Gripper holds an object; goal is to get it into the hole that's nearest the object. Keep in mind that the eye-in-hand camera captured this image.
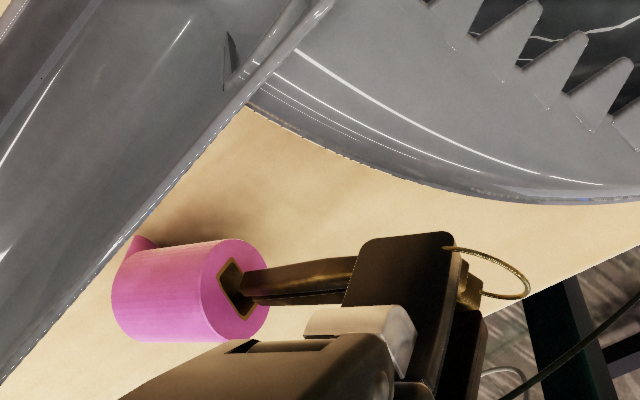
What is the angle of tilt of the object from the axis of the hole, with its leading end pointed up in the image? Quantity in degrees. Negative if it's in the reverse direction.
1
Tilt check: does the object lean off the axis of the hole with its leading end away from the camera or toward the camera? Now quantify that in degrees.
0°
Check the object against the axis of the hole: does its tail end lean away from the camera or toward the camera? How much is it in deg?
0°
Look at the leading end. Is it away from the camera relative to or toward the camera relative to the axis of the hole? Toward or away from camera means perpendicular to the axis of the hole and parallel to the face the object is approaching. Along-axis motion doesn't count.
away
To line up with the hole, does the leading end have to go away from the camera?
no
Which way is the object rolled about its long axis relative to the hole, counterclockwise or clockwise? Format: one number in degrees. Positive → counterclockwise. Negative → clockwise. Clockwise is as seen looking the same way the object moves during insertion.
19
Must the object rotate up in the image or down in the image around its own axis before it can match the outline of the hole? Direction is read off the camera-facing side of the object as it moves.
up
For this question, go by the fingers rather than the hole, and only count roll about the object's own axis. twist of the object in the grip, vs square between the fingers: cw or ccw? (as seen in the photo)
ccw
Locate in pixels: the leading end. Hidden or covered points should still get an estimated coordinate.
(249, 288)
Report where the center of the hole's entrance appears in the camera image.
(238, 289)
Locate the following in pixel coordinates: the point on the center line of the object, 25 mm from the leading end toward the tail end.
(320, 284)
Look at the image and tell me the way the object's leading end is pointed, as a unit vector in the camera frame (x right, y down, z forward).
[-0.79, 0.12, 0.60]
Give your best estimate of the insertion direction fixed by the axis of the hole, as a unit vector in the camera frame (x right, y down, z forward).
[-0.80, 0.13, 0.59]
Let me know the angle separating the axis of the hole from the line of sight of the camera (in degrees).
46
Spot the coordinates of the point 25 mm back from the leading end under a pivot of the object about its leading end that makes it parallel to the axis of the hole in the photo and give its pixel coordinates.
(321, 283)
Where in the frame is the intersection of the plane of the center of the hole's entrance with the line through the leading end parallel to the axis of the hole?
(243, 288)
